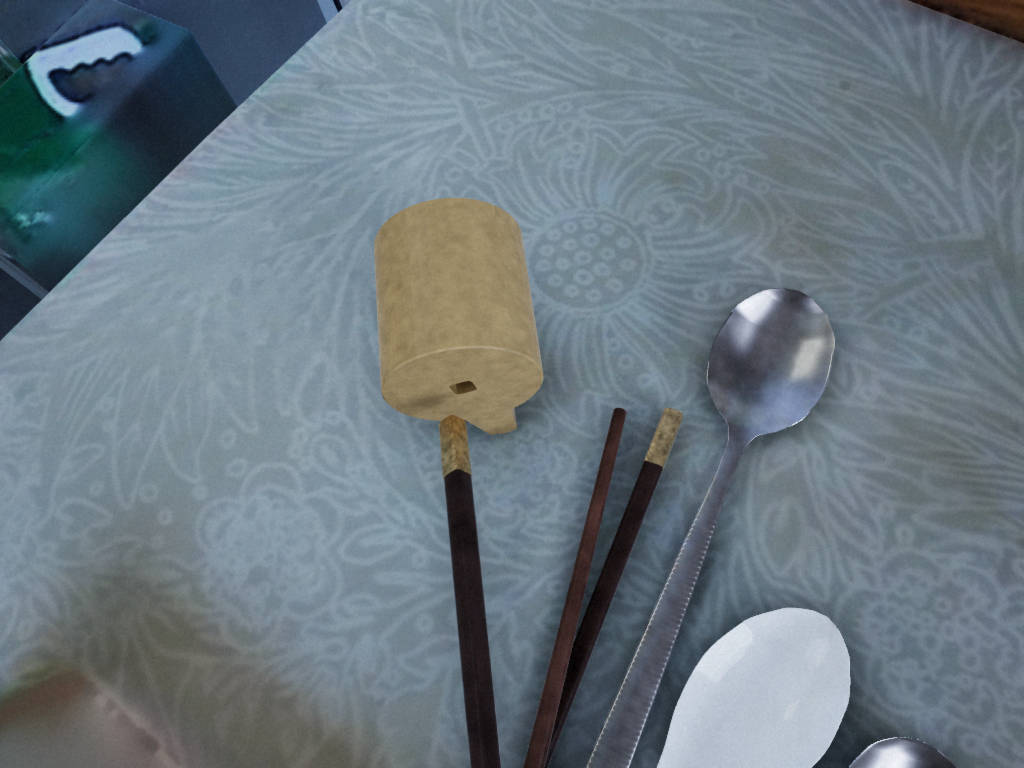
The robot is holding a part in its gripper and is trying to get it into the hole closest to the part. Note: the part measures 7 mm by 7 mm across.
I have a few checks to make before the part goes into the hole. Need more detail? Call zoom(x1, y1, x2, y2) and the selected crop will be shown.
zoom(340, 350, 490, 500)
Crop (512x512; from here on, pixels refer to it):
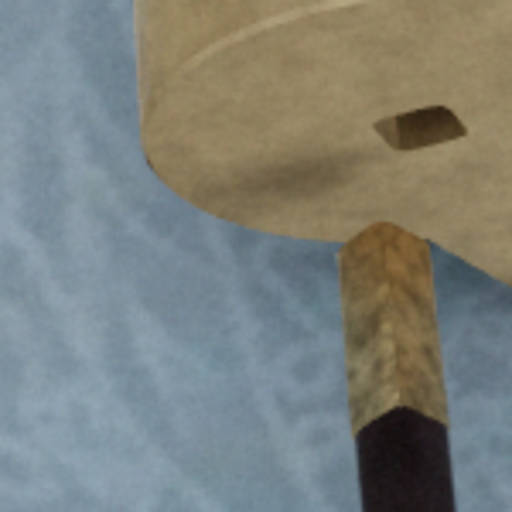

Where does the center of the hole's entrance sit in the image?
(420, 128)

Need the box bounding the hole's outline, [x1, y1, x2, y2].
[367, 103, 472, 153]

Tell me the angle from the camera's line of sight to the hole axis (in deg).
63°

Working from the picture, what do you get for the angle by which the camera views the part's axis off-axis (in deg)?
51°

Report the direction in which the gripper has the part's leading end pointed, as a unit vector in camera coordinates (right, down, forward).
[-0.13, -0.75, 0.65]

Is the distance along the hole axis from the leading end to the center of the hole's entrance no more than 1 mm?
no

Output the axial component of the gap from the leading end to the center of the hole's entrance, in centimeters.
1.0 cm

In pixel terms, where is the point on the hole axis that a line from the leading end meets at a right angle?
(430, 223)

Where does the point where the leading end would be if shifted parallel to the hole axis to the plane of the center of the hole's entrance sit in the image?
(373, 147)

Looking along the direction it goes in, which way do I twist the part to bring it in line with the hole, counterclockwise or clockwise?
Twist it 24° clockwise.

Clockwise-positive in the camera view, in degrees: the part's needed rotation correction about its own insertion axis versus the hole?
24°

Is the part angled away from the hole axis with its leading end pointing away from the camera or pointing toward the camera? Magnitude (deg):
away, 15°

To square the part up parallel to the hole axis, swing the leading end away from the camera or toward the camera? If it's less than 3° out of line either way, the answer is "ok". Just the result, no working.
toward

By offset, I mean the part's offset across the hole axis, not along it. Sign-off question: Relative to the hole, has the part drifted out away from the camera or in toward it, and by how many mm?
Out away from the camera, 3 mm

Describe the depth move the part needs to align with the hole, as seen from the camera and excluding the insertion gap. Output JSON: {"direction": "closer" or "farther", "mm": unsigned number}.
{"direction": "closer", "mm": 3}
